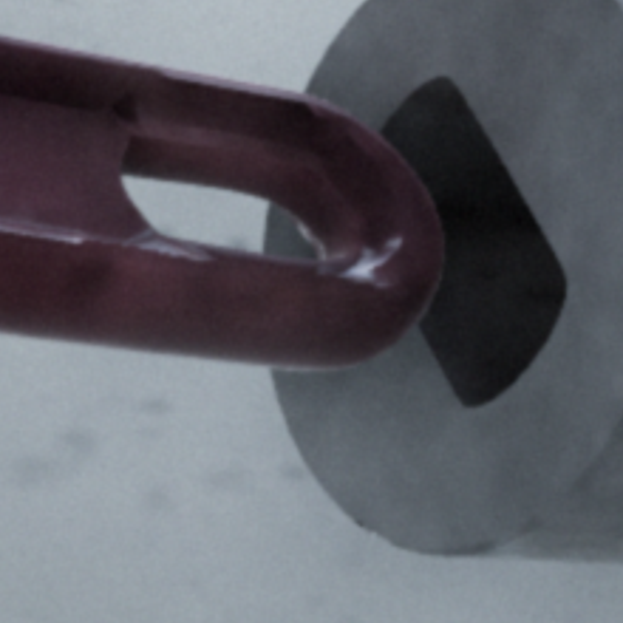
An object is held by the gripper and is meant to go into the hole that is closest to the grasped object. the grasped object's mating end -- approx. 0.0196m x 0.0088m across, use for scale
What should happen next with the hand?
Roll the object 9.8 deg counterclockwise, as seen from its tail end. Then push it straight in.
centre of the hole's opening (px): (456, 238)
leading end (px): (416, 250)
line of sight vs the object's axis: 50.3 deg
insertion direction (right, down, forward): [0.63, 0.16, 0.76]
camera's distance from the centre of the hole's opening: 22.8 cm
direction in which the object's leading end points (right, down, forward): [0.64, 0.17, 0.75]
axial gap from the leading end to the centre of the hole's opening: 2.3 mm
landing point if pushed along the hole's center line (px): (442, 253)
